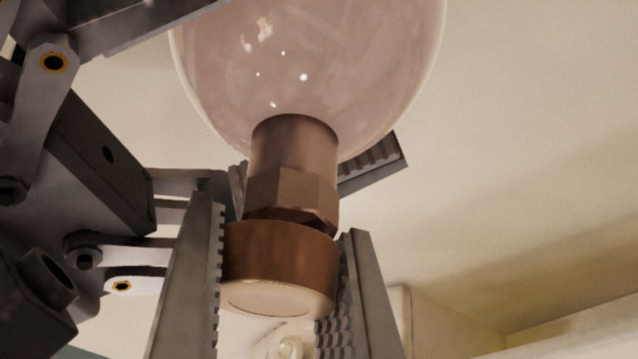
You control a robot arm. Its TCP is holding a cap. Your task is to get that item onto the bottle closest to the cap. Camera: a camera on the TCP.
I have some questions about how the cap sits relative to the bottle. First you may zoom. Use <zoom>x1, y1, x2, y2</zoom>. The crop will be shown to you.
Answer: <zoom>170, 130, 370, 330</zoom>
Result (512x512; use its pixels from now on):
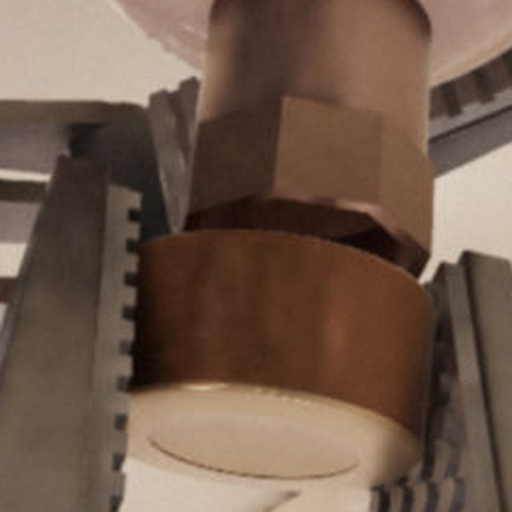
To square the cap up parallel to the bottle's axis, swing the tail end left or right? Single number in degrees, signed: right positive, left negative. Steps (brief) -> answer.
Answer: Leading end at (274, 291)
10 mm back along its center line: (260, 397)
If it were straight, that would be at (265, 391)
The difference has a component of 4.0 px left
At about 11.52 px/mm, that's 4.0 / 11.52 = 0.3 mm
Its tail end leans asin(0.3 / 10) = 2° that way, so its leading end points right
Answer: 2
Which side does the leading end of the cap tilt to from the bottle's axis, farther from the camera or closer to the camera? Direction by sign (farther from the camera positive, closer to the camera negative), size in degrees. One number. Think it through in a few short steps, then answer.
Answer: If it were straight, the cap would be seen about 60° from end-on
It's seen about 69° from end-on
Its tail end leans 69 - 60 = 9° farther from the camera, so its leading end points closer to the camera
Answer: -9
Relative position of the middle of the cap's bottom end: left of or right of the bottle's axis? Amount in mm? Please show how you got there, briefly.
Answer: Leading end at (274, 291), bottle at (298, 260)
Gap along the axis ≈ 3.4 mm
Pushed straight on, it lands at (277, 259)
Its miss has a component of 21.4 px left
Scale that way ≈ 11.04 px/mm
Offset = 21.4 / 11.04 = 1.9 mm
Answer: Left, 1.9 mm
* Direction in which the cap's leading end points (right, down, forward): [0.10, -0.89, 0.44]
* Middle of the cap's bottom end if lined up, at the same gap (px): (296, 293)
